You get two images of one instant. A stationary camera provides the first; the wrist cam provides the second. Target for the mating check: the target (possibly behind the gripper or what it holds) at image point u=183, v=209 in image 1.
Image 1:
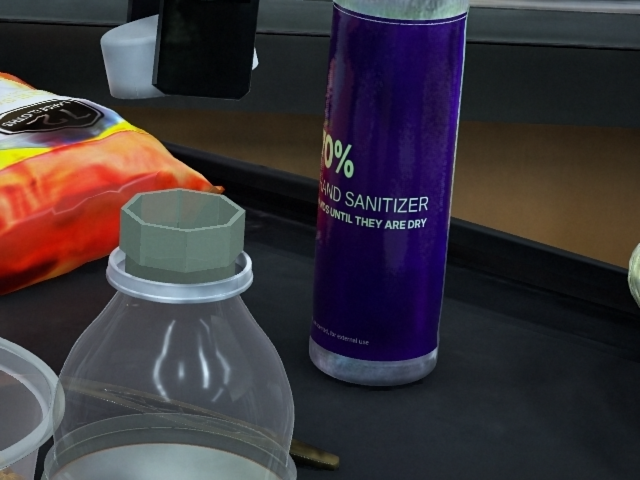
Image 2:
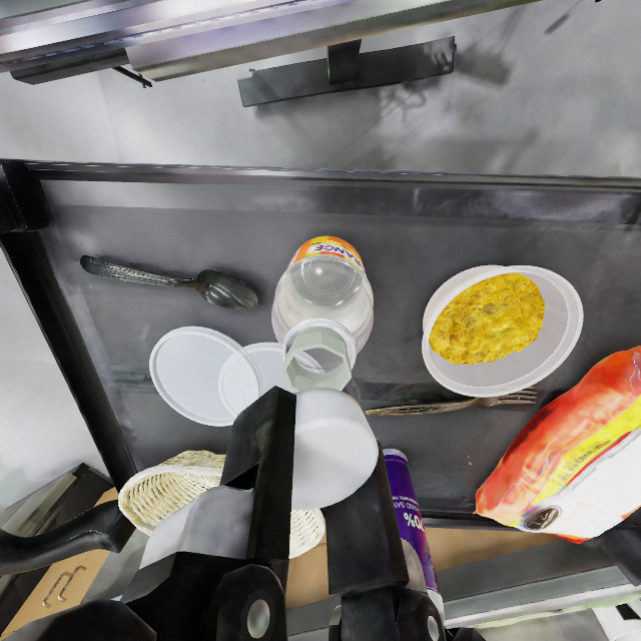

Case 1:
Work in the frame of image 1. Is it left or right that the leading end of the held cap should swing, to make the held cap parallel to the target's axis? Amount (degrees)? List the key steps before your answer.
Leading end at [184, 79]
10 mm back along its center line: [175, 37]
If it were straight, that would be at [186, 37]
The difference has a component of 11.4 px left
At about 4.39 px/mm, that's 11.4 / 4.39 = 2.6 mm
Its rear end leans asin(2.6 / 10) = 15° that way, so its leading end points right
Final answer: left, 15 deg
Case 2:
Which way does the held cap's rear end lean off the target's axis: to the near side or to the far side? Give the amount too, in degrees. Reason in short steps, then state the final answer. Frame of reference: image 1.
If it were straight, the held cap would be seen about 73° from end-on
It's seen about 80° from end-on
Its rear end leans 80 - 73 = 7° to the far side, so its leading end points to the near side
Final answer: far side, 7 deg
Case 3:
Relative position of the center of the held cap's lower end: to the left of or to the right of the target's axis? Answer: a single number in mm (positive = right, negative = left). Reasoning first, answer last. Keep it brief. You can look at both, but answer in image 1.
Leading end at [184, 79], target at [183, 209]
Gap along the axis ≈ 32.1 mm
Pushed straight on, it lands at [179, 210]
Its miss has a component of 4.5 px left
Scale that way ≈ 4.27 px/mm
Offset = 4.5 / 4.27 = 1.1 mm
Final answer: -1.1
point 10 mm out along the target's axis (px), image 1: [185, 168]
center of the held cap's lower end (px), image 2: [311, 432]
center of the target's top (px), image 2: [316, 373]
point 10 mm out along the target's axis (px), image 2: [315, 389]
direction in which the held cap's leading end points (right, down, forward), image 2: [-0.24, -0.40, 0.89]
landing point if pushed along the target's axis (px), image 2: [317, 370]
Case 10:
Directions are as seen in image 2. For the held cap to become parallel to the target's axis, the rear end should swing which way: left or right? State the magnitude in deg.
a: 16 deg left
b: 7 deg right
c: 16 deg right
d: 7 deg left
a
